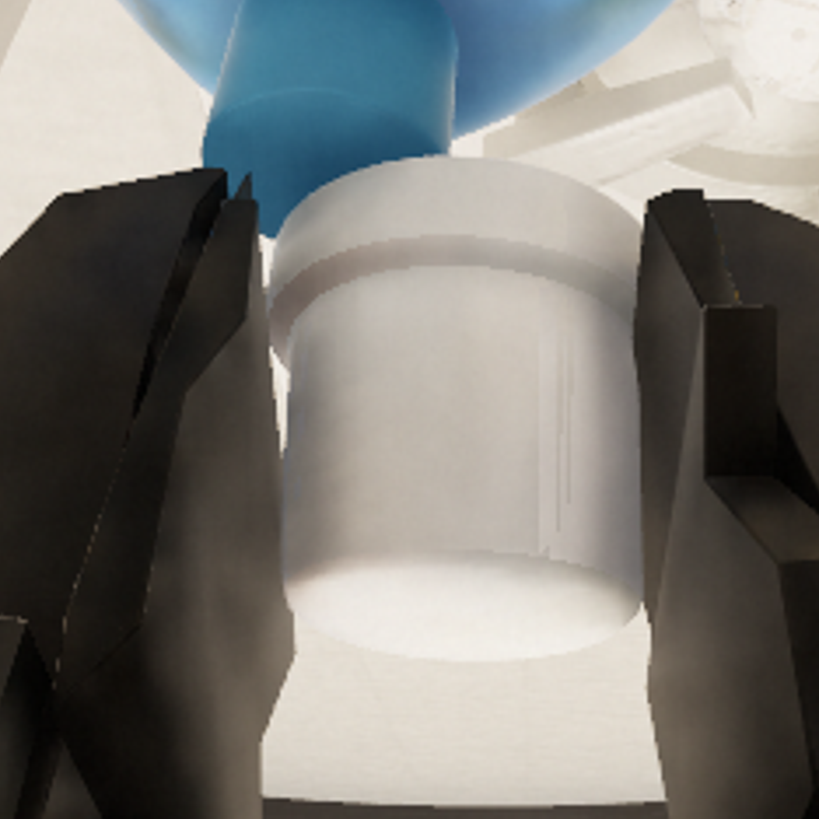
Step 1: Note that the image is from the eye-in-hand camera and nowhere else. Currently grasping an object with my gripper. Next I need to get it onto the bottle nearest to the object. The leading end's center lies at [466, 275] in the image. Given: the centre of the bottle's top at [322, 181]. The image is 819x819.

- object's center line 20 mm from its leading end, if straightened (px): [462, 558]
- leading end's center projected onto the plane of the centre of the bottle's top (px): [467, 268]
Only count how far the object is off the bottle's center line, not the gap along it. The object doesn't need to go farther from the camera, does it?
No, it doesn't.
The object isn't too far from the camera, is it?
Yes, it is.
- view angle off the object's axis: 56°
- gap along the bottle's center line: 0.5 mm
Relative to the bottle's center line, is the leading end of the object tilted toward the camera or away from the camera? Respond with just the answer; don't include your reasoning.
toward
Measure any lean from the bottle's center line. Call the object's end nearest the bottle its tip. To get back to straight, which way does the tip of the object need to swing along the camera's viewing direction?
Away from the camera
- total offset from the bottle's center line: 12.2 mm
